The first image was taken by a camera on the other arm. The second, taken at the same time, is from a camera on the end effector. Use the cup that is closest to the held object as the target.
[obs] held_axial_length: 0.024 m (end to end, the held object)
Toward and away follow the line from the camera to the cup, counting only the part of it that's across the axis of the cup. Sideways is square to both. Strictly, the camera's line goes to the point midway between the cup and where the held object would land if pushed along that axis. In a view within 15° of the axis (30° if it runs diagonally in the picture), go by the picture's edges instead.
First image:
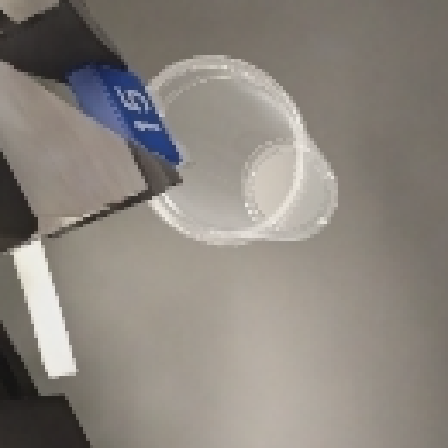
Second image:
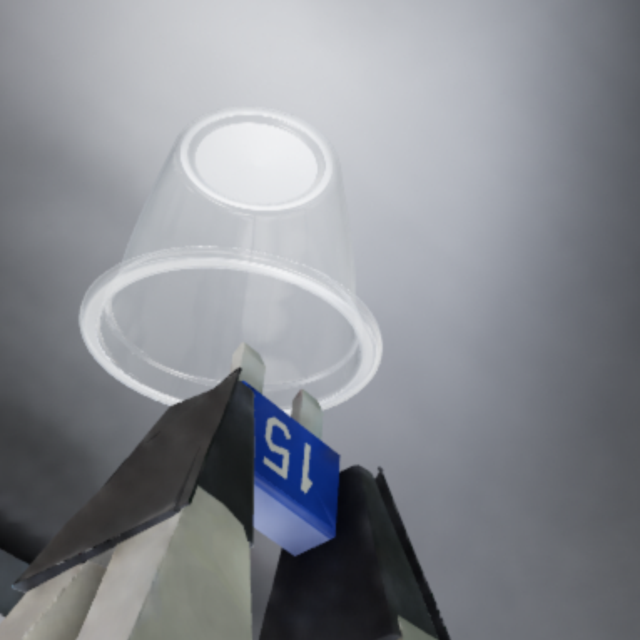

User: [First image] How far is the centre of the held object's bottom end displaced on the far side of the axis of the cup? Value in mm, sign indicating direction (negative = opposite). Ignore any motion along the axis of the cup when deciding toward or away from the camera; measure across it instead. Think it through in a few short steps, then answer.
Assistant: The first image: leading end at (178, 131), cup at (217, 150)
The second image: leading end at (280, 371), cup at (229, 346)
Let g be the gap along the axis, d the offset away from the first image's camera, and s the offset downward in the first image
s ≈ 0.4 mm
In the first image it looks 8.2 mm out along the axis: 0.53 g + 0.85 d = 8.2
In the second image it looks 2.5 mm out along the axis: 0.85 g - 0.01 d - 0.52 s = 2.5
Solving: g = 3.3 mm, d = 7.6 mm
Answer: 7.6
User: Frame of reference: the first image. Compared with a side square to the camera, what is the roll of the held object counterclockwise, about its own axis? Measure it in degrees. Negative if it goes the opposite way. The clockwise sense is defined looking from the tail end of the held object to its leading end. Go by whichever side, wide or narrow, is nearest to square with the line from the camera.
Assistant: 32
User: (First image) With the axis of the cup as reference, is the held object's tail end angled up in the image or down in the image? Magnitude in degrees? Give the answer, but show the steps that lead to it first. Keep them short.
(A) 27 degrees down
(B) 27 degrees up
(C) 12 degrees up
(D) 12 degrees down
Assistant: Leading end at (178, 131)
20 mm back along its center line: (115, 118)
If it were straight, that would be at (120, 99)
The difference has a component of 19.1 px down in the image
At about 4.7 px/mm, that's 19.1 / 4.7 = 4.1 mm
Its tail end leans asin(4.1 / 20) = 12° that way, so its leading end points up in the image
Answer: D
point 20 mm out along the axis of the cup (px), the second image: (210, 475)
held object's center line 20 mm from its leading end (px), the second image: (266, 487)
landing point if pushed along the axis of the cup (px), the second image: (282, 352)
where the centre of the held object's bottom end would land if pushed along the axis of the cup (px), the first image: (187, 135)
